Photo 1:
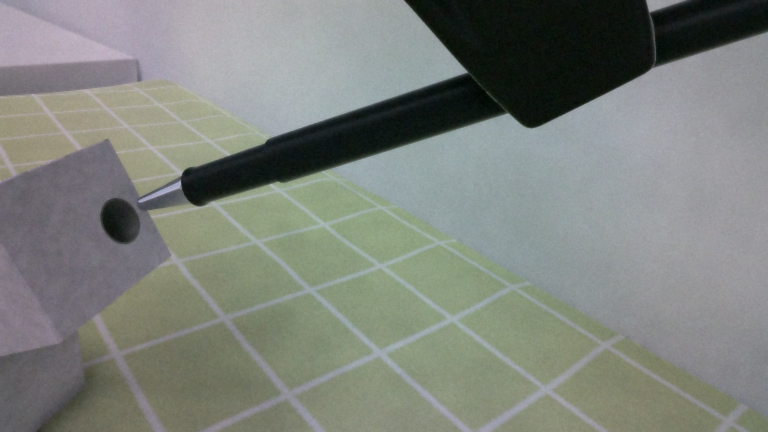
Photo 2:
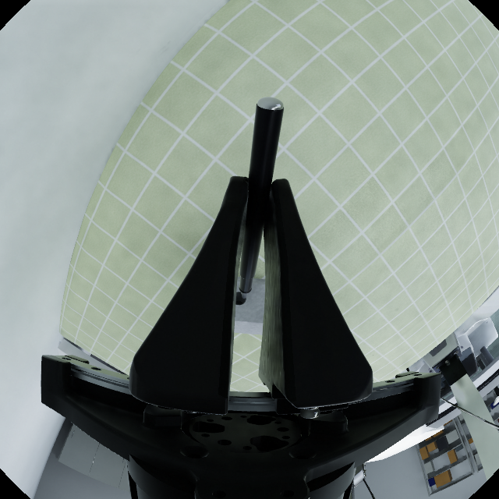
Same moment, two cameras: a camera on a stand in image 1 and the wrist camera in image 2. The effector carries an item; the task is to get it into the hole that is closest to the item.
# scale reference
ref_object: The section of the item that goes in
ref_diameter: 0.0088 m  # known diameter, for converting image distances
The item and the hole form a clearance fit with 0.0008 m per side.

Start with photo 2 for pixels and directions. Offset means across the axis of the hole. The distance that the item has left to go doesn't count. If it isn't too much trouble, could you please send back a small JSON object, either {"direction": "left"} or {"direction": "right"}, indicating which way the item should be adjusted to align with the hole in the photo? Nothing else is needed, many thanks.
{"direction": "left"}
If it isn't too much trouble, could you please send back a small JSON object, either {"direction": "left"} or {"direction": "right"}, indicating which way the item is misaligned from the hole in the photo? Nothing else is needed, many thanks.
{"direction": "right"}
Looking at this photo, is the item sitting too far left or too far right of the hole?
It's sitting too far right.
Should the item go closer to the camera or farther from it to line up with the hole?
Farther
